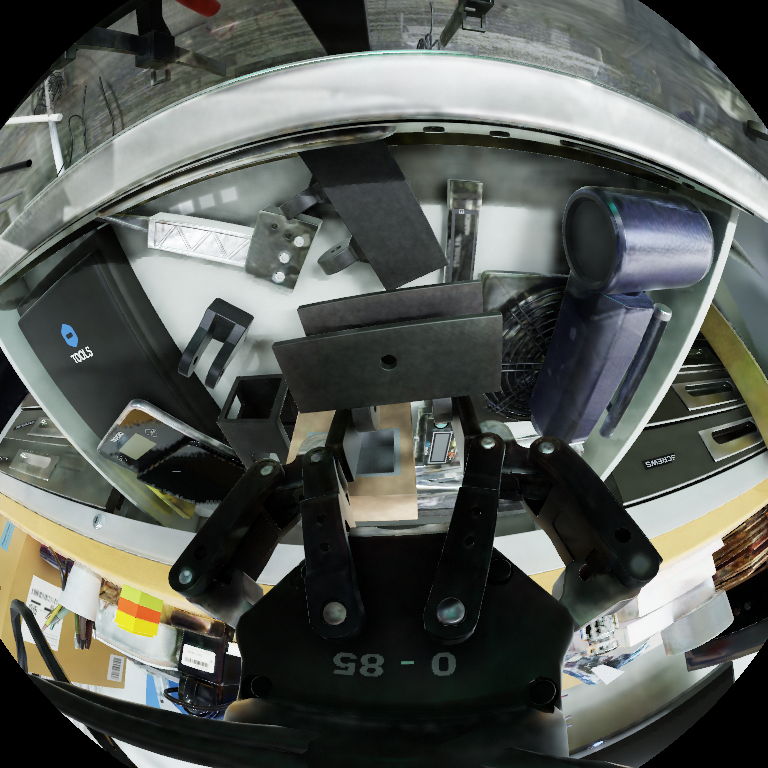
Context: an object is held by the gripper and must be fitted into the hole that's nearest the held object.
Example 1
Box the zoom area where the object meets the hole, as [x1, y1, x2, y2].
[250, 190, 610, 550]
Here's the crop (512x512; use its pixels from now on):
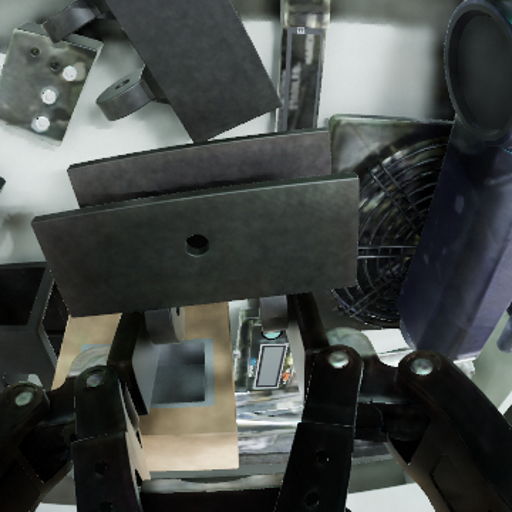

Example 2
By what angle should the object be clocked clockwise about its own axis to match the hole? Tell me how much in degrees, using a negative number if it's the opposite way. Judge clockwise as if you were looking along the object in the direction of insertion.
-1

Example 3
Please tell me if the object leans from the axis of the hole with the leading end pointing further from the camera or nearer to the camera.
nearer

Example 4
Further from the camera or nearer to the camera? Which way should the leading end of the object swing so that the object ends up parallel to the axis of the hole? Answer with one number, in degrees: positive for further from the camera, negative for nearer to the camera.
+5

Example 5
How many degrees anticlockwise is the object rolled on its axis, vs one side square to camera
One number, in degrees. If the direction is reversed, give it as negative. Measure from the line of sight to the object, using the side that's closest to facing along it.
-7

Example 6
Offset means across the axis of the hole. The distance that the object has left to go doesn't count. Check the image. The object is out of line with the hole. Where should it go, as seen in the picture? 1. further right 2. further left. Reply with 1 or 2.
2

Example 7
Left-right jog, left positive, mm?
29.3 mm

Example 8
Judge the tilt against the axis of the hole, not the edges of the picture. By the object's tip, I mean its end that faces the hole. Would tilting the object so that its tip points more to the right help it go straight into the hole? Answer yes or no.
no

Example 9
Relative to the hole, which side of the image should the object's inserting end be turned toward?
Left

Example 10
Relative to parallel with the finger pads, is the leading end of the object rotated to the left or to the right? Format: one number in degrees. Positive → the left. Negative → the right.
-1

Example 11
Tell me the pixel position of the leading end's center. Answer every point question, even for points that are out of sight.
[222, 328]

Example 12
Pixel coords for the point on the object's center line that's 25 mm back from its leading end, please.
[211, 267]

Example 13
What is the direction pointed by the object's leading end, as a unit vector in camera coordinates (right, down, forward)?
[0.18, 0.77, 0.61]

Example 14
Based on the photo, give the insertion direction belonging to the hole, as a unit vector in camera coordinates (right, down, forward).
[0.10, 0.73, 0.67]

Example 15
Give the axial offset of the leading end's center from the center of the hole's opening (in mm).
18.1

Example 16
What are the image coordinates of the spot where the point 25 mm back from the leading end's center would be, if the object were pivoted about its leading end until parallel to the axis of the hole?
[218, 270]

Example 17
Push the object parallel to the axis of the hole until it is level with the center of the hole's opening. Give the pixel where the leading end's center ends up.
[225, 361]
